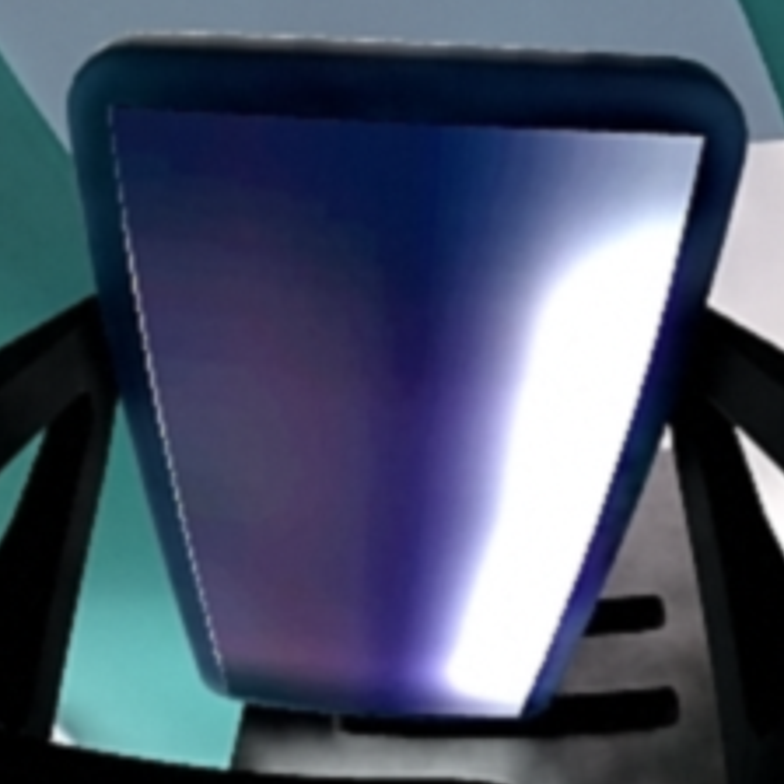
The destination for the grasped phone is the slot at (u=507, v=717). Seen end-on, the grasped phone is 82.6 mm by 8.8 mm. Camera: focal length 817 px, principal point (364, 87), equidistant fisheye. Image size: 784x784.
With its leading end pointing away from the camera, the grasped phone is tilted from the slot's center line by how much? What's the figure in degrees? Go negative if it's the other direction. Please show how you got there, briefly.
If it were straight, the grasped phone would be seen about 24° from end-on
It's seen about 23° from end-on
Its rear end leans 24 - 23 = 1° towards the camera, so its leading end points away from the camera
Answer: 1

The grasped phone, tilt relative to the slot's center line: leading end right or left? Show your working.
Leading end at (373, 705)
50 mm back along its center line: (379, 613)
If it were straight, that would be at (358, 609)
The difference has a component of 21.7 px right
At about 5.03 px/mm, that's 21.7 / 5.03 = 4.3 mm
Its rear end leans asin(4.3 / 50) = 5° that way, so its leading end points left
Answer: left

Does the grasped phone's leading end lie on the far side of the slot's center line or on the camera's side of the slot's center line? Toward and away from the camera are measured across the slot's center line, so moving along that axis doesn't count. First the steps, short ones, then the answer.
Leading end at (373, 705), slot at (507, 717)
Gap along the axis ≈ 4.0 mm
Pushed straight in, it lands at (374, 711)
Its miss has a component of 9.6 px away from the camera
Scale that way ≈ 3.41 px/mm
Offset = 9.6 / 3.41 = 2.8 mm
Answer: far side

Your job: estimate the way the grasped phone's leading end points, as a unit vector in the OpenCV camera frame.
[-0.01, 0.91, 0.40]

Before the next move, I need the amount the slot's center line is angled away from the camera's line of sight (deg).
23
